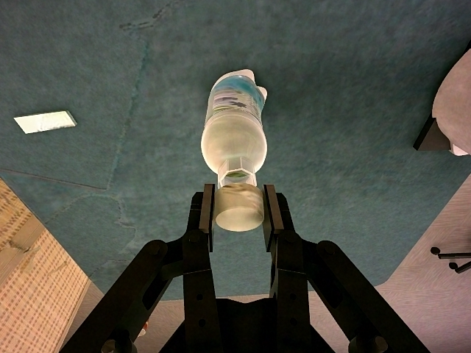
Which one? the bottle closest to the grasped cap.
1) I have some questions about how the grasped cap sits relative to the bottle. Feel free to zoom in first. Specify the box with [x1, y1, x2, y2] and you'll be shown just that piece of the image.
[200, 140, 300, 240]
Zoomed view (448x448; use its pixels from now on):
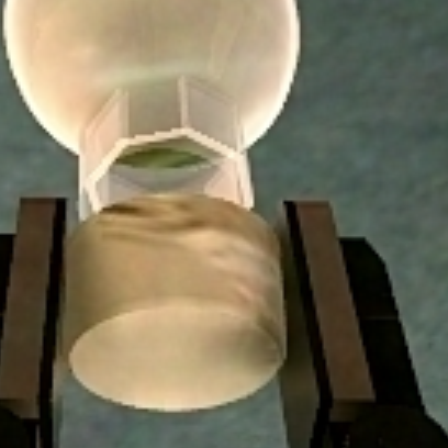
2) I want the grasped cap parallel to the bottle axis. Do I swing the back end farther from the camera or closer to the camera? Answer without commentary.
closer
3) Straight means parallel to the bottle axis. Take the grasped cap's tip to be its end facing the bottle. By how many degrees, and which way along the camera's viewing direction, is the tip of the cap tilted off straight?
10° toward the camera
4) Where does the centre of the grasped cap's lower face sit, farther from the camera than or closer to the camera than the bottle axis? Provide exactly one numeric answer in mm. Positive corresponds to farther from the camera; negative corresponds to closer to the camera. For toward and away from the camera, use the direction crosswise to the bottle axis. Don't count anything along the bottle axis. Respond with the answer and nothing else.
3
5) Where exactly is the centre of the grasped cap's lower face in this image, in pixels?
[173, 259]
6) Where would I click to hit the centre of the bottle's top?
[170, 194]
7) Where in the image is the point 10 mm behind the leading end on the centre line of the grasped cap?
[174, 318]
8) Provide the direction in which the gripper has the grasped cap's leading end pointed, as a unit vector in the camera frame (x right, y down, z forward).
[-0.01, -0.77, 0.63]
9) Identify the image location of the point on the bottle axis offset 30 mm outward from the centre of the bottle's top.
[178, 346]
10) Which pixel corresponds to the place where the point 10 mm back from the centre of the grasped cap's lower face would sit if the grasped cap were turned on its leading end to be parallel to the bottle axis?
[175, 310]
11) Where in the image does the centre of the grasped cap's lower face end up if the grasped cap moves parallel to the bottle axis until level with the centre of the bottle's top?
[170, 208]
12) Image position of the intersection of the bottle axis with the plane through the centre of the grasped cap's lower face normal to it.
[173, 244]
